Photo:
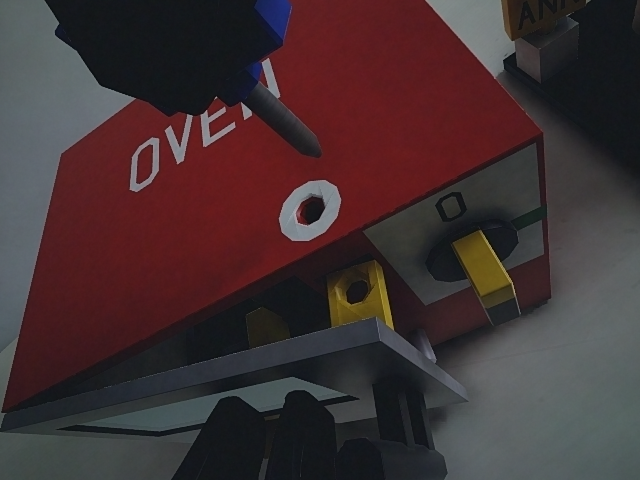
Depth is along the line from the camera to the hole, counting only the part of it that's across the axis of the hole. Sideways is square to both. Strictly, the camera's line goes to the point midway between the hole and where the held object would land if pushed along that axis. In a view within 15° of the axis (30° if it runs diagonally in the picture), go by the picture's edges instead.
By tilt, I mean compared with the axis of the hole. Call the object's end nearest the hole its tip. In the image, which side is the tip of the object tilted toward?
Right
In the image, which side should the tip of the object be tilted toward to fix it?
Left
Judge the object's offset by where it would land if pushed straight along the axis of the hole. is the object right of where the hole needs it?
yes
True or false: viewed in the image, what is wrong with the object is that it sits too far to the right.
True
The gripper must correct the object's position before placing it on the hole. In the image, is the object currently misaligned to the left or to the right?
To the right
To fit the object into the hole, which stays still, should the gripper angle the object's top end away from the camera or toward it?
Angle the top end 6 degrees toward the camera.
